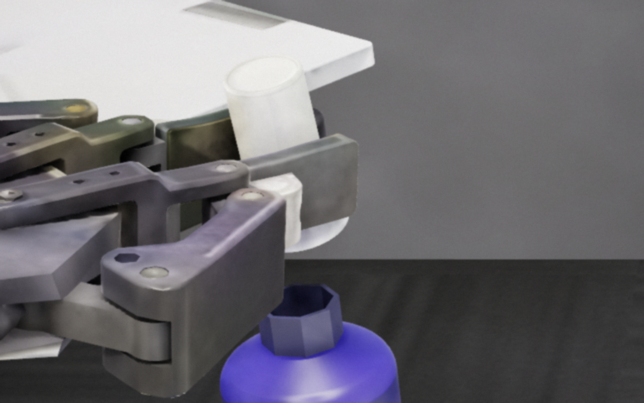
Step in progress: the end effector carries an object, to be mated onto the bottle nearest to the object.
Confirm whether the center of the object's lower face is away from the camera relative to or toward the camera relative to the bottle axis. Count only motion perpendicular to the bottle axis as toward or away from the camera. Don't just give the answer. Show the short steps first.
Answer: Leading end at (297, 223), bottle at (297, 300)
Gap along the axis ≈ 24.0 mm
Pushed straight on, it lands at (308, 301)
Its miss has a component of 2.1 px toward the camera
Scale that way ≈ 1.57 px/mm
Offset = 2.1 / 1.57 = 1.3 mm
Answer: toward
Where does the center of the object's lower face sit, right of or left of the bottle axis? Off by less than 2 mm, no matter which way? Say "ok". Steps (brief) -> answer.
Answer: Leading end at (297, 223), bottle at (297, 300)
Gap along the axis ≈ 24.0 mm
Pushed straight on, it lands at (308, 301)
Its miss has a component of 10.9 px right
Scale that way ≈ 3.57 px/mm
Offset = 10.9 / 3.57 = 3.1 mm
Answer: right
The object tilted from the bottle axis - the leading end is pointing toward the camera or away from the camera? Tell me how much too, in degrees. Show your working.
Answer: Leading end at (297, 223)
30 mm back along its center line: (276, 129)
If it were straight, that would be at (284, 120)
The difference has a component of 5.7 px toward the camera
At about 1.29 px/mm, that's 5.7 / 1.29 = 4.4 mm
Its top leans asin(4.4 / 30) = 8° that way, so its leading end points away from the camera
Answer: away, 8°
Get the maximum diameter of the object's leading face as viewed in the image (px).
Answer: 104 px
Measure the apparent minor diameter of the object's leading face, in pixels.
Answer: 55 px
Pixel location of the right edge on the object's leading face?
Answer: (349, 212)
